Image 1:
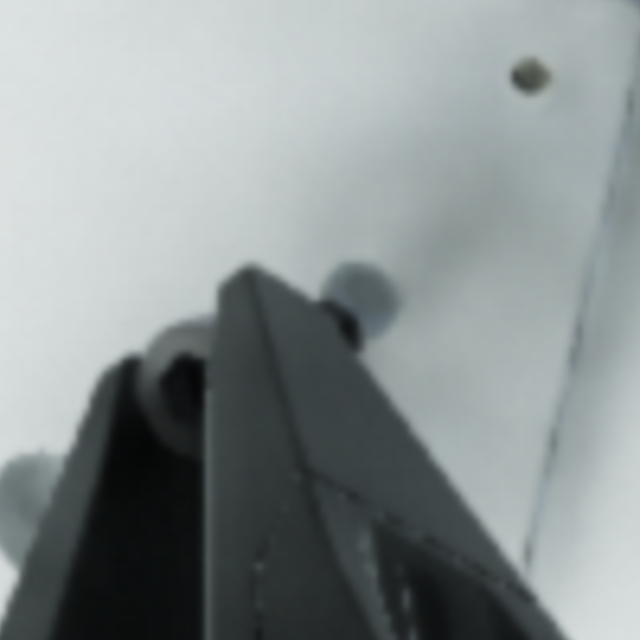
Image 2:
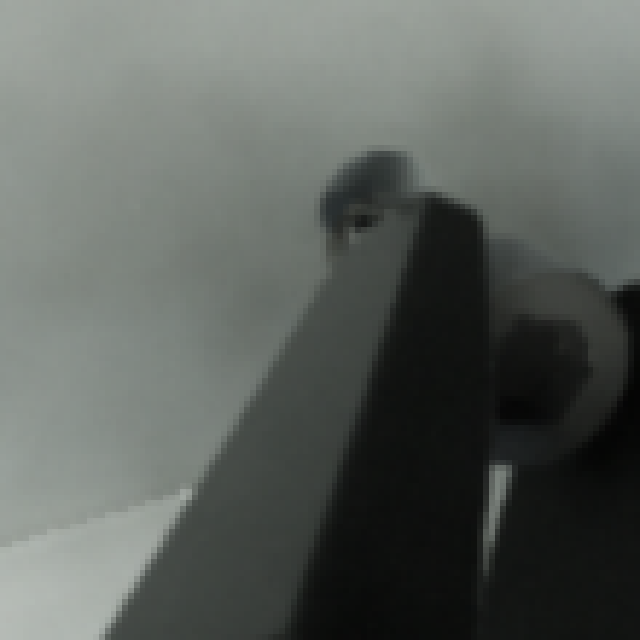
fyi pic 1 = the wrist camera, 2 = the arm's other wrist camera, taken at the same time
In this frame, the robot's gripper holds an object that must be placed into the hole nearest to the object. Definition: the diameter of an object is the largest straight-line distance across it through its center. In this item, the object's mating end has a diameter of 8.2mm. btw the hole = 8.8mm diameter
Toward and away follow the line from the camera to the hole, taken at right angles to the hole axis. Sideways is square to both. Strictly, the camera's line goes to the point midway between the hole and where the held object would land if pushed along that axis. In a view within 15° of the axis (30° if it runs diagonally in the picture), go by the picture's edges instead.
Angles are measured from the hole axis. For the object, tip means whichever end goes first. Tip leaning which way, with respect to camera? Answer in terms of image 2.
Away from the camera.
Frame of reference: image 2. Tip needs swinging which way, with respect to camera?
Toward the camera.
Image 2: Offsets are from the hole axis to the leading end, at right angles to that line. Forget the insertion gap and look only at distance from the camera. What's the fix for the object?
Move it away from the camera.
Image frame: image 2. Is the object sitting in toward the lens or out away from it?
in
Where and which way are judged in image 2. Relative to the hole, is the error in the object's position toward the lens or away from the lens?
Toward the lens
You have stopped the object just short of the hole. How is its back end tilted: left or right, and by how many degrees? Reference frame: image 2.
Right, 9°
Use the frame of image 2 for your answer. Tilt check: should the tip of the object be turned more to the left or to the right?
right
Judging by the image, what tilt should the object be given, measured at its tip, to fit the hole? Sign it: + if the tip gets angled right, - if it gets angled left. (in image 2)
9°
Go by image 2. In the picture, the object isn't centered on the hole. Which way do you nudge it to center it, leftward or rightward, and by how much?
Rightward, 2 mm
